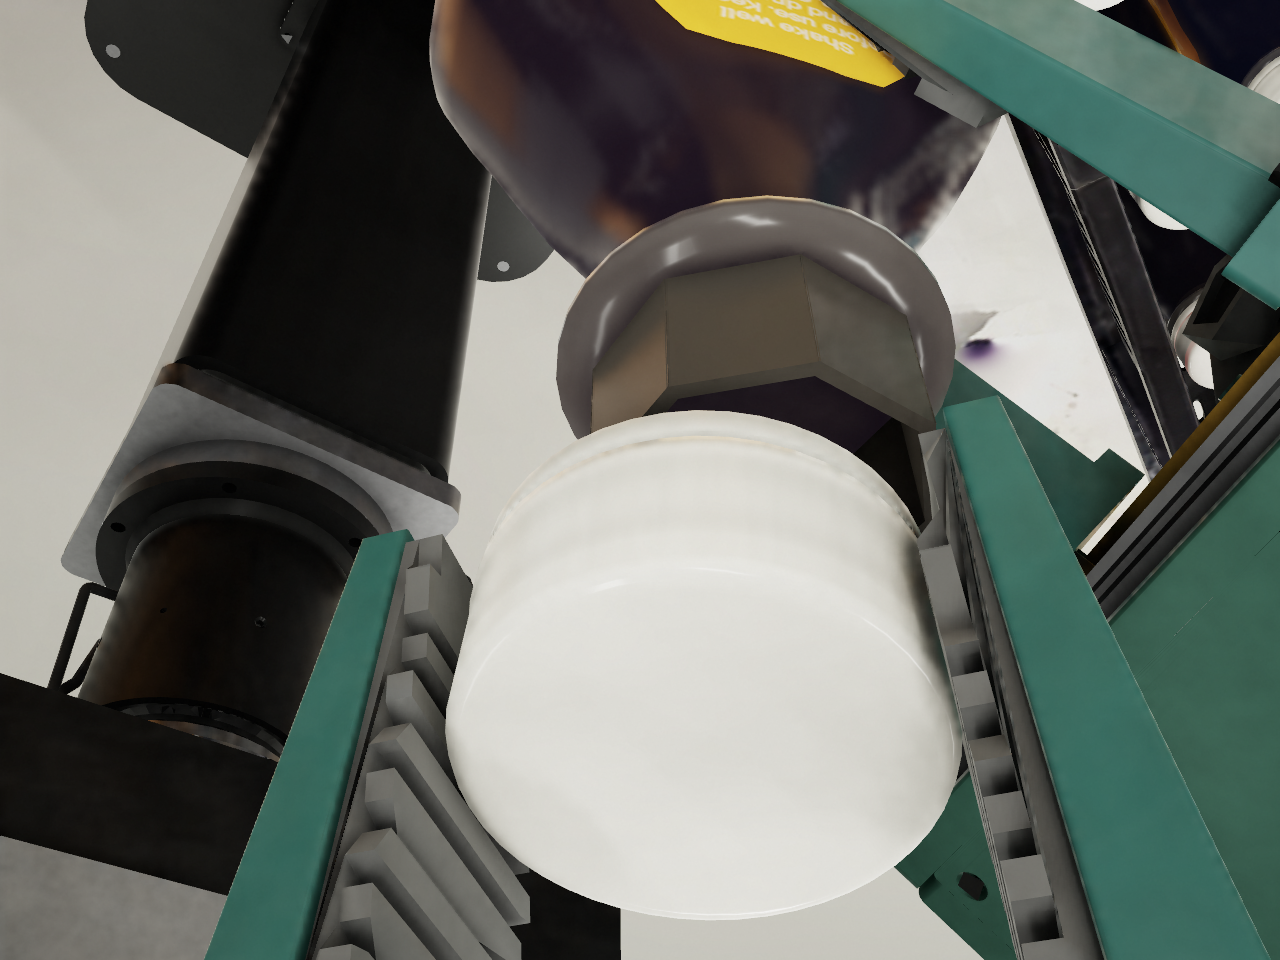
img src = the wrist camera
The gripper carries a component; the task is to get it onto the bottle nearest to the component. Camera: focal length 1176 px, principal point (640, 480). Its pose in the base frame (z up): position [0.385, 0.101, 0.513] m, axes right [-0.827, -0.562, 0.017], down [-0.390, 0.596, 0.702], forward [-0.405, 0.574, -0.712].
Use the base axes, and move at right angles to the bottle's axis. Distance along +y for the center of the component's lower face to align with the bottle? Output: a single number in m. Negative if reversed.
-0.0048
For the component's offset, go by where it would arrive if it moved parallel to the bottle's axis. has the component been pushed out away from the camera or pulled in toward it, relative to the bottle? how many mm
pushed out away from the camera, 1.1 mm
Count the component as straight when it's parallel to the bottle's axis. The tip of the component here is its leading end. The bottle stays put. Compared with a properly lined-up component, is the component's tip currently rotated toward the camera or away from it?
The tip is rotated 11° away from the camera.
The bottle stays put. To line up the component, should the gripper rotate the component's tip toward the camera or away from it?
Rotate the tip 11° toward the camera.
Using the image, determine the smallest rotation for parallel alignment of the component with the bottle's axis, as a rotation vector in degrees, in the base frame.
[-6, -9, 0]
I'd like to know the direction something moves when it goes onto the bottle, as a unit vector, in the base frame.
[0.00, 0.00, -1.00]
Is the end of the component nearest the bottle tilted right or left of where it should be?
right
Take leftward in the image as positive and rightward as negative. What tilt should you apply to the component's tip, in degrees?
3°
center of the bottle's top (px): (767, 503)
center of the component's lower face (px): (704, 596)
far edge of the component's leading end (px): (721, 750)
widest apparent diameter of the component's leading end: 447 px
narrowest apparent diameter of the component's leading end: 343 px
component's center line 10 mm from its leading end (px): (702, 681)
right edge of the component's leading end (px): (930, 584)
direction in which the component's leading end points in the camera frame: [0.06, -0.57, 0.82]
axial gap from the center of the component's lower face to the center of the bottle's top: 0.0089 m
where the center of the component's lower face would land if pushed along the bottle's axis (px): (698, 518)
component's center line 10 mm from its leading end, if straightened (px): (711, 697)
